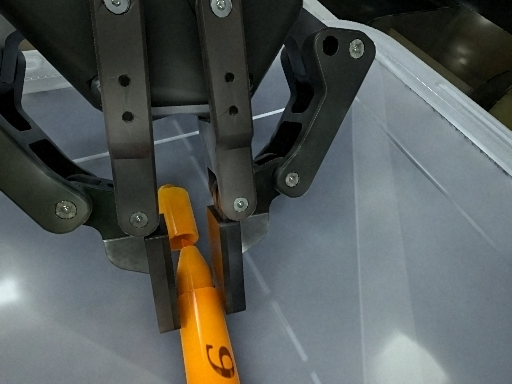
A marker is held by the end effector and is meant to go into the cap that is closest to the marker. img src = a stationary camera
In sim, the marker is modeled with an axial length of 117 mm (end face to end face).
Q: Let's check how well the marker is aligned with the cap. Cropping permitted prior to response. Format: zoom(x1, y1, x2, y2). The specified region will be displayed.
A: zoom(130, 210, 240, 320)
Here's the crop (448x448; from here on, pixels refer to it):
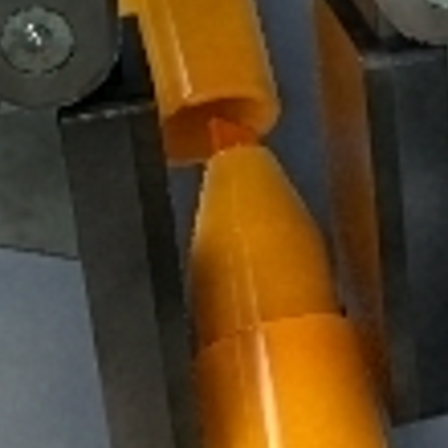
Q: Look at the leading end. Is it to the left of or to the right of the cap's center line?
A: Right
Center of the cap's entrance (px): (210,129)
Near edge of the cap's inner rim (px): (202,102)
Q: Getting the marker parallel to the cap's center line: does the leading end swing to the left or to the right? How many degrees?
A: Left, 5°
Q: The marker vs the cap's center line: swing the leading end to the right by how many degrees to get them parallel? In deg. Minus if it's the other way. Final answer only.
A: -5
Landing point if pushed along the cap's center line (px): (224,114)
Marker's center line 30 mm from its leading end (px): (276,389)
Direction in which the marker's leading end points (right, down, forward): [-0.29, -0.78, 0.55]
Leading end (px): (226,119)
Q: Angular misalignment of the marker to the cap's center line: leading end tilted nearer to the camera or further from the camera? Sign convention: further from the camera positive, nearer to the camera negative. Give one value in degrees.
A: 2
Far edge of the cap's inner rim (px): (217,155)
